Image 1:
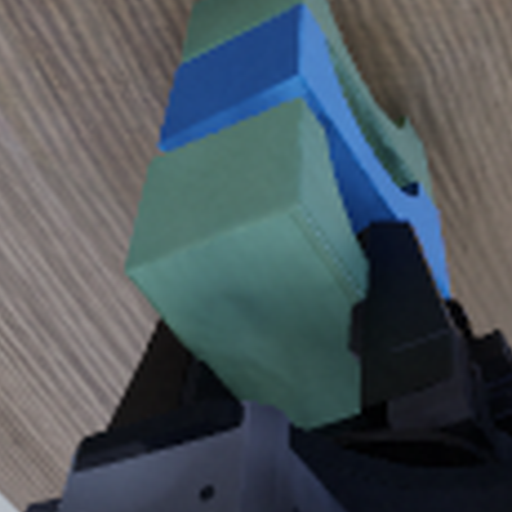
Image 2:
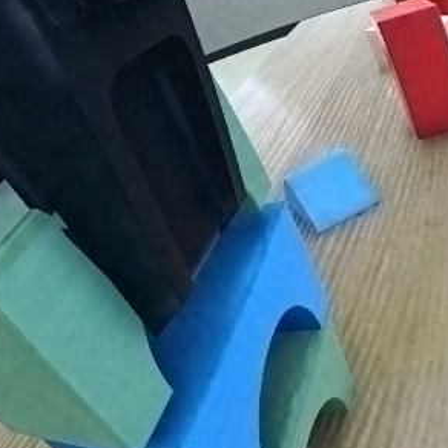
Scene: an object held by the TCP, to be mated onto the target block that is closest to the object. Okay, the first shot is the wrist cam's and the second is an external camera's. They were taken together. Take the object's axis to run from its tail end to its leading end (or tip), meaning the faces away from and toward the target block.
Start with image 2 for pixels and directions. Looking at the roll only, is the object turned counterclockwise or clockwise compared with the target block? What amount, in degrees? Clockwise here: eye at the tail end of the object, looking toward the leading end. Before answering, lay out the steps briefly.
Across its leading end, its midline runs from (66, 445) to (212, 198)
Matched to the target block, that would run from (70, 446) to (208, 200)
So it's rolled about 2° clockwise
Answer: Clockwise, 2°
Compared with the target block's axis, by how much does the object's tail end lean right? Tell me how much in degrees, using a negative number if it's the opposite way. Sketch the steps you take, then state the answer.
Leading end at (153, 298)
10 mm back along its center line: (122, 255)
If it were straight, that would be at (123, 255)
The difference has a component of 0.9 px left
At about 6.07 px/mm, that's 0.9 / 6.07 = 0.1 mm
Its tail end leans asin(0.1 / 10) = 1° that way, so its leading end points right
Answer: -1
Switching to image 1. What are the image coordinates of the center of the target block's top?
(311, 229)
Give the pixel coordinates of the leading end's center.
(307, 249)
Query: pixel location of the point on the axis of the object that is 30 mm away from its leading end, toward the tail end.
(305, 368)
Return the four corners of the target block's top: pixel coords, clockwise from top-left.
(152, 144), (301, 72), (454, 301), (319, 356)
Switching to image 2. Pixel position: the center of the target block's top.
(172, 304)
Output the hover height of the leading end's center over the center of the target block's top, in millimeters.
3.2 mm
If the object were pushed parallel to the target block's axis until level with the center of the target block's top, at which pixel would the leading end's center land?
(162, 311)
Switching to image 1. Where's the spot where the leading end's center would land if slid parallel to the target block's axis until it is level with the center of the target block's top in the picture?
(308, 238)
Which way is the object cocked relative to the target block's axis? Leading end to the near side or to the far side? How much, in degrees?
Near side, 1°
